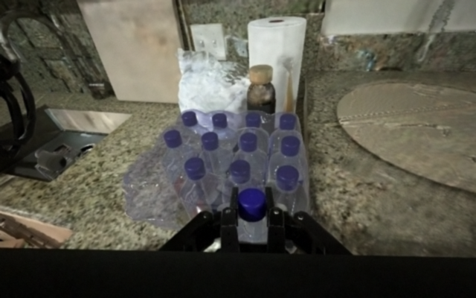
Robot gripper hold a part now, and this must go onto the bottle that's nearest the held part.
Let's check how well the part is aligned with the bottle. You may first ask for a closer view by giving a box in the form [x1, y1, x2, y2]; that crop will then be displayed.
[200, 170, 300, 270]
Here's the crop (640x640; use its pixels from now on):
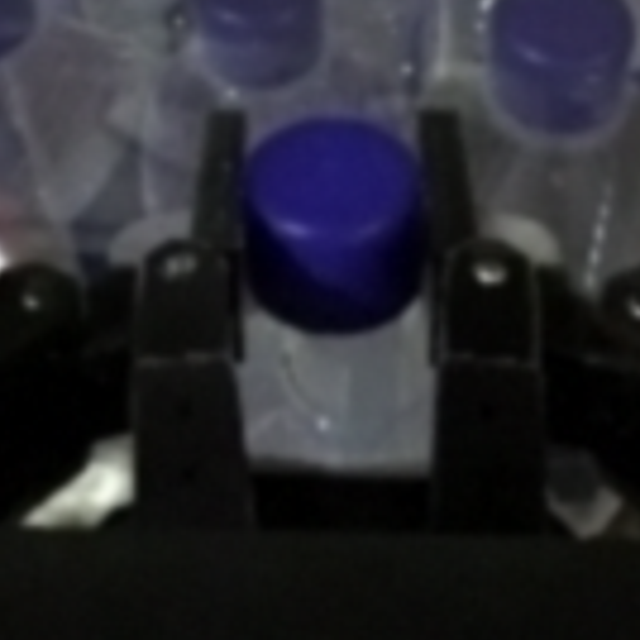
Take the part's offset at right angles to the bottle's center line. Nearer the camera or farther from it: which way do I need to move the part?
Nearer the camera.
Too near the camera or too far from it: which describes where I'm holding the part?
Too far from it.
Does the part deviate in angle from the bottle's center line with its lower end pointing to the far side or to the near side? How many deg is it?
near side, 15 degrees
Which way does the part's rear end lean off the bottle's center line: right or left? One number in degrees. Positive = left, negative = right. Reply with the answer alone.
0
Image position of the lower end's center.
(335, 266)
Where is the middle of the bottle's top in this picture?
(353, 303)
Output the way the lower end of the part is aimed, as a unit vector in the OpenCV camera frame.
[0.08, 0.90, 0.44]
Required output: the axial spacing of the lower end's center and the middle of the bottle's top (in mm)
8.1 mm
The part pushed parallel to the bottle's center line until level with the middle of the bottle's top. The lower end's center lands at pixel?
(336, 293)
